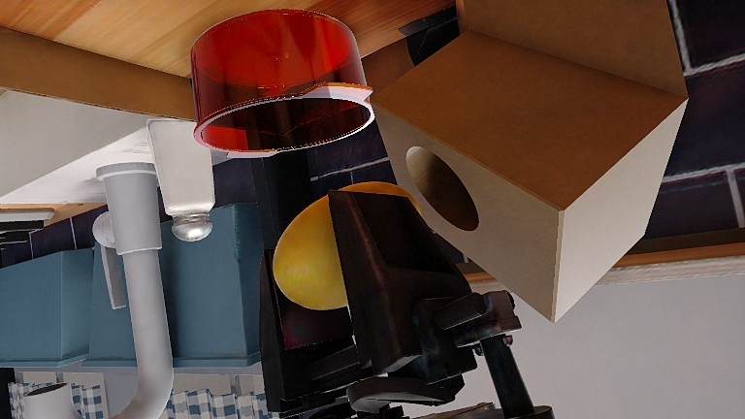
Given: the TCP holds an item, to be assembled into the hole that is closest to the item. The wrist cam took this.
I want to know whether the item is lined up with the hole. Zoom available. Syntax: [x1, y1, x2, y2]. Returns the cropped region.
[190, 60, 540, 410]
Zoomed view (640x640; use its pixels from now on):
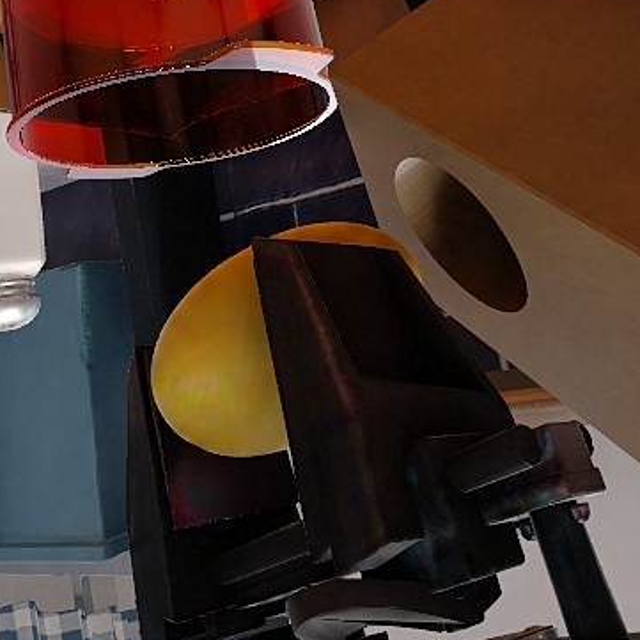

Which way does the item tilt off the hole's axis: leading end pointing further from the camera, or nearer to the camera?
Further

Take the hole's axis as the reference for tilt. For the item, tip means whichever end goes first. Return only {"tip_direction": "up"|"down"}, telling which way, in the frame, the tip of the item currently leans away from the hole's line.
{"tip_direction": "down"}

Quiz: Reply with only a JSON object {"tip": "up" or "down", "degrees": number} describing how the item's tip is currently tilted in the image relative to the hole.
{"tip": "down", "degrees": 5}
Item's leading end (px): (407, 259)
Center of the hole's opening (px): (458, 237)
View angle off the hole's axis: 68°
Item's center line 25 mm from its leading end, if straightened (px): (301, 344)
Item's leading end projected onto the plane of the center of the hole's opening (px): (448, 226)
